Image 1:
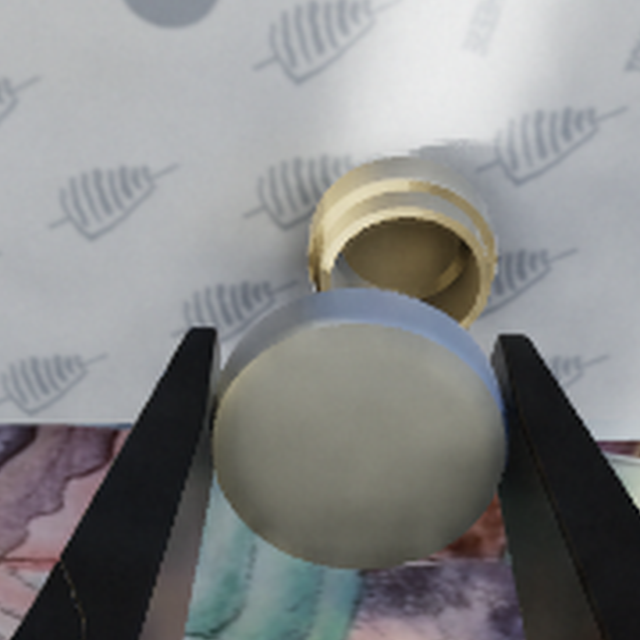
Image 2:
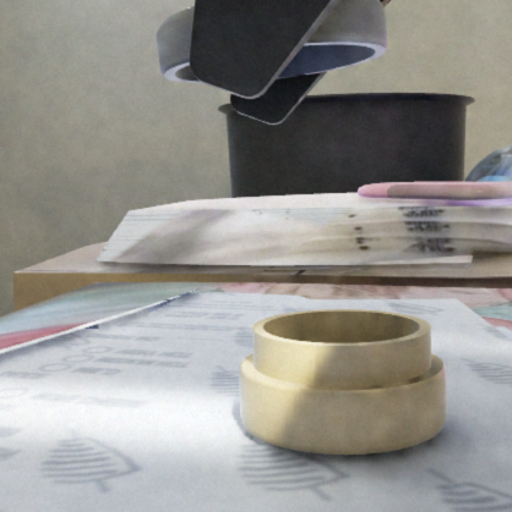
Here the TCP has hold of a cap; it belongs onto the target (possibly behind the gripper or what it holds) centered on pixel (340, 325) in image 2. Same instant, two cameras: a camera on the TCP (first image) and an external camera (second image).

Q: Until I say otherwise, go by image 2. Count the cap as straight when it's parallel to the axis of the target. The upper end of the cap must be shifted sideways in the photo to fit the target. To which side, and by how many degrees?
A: Right, 5°

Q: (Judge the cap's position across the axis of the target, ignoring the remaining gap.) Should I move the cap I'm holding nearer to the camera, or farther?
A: I should move it farther.

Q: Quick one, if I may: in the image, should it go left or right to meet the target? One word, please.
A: right

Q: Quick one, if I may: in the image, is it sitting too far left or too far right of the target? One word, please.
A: left

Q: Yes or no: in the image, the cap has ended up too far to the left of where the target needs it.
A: Yes
